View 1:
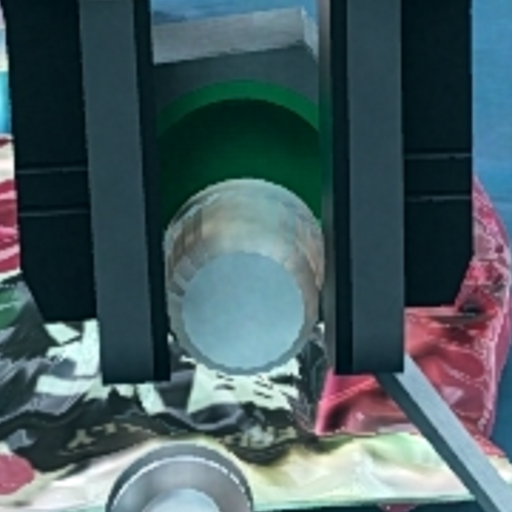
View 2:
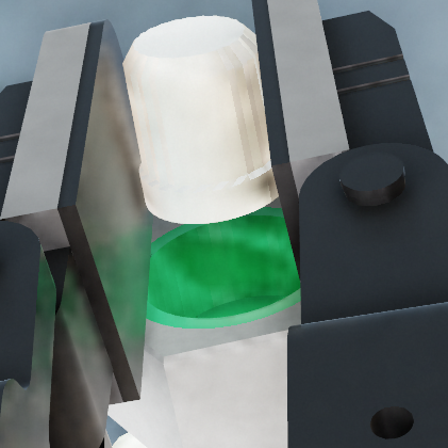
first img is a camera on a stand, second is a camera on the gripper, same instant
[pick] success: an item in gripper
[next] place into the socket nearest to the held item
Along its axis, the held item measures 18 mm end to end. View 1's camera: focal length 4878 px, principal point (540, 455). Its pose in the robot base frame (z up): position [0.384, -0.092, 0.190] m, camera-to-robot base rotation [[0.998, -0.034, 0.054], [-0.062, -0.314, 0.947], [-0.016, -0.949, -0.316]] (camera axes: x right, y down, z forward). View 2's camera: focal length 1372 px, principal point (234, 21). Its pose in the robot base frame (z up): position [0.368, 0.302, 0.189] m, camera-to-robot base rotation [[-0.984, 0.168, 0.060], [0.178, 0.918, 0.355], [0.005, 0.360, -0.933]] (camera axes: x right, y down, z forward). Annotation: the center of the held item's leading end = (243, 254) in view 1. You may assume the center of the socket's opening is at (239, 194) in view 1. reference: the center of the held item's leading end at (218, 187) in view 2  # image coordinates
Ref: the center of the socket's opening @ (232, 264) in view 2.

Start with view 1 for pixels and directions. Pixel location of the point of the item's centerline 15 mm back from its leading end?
(241, 301)
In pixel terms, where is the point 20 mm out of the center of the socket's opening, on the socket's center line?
(240, 249)
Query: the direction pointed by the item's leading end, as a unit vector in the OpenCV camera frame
[-0.05, -0.34, 0.94]
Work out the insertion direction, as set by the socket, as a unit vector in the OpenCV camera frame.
[-0.06, -0.31, 0.95]
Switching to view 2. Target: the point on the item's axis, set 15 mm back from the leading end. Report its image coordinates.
(194, 59)
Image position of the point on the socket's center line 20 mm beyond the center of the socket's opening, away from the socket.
(196, 95)
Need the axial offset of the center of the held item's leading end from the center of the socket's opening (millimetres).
7.1 mm
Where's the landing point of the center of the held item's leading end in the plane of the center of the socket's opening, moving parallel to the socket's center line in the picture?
(230, 243)
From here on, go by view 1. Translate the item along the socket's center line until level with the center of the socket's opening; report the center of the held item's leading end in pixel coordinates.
(242, 235)
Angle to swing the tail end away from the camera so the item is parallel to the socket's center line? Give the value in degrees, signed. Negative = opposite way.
-1
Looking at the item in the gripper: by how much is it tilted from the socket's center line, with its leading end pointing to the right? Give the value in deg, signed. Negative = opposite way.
1
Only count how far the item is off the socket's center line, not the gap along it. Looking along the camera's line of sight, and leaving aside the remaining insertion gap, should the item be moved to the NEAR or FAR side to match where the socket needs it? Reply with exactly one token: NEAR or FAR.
NEAR
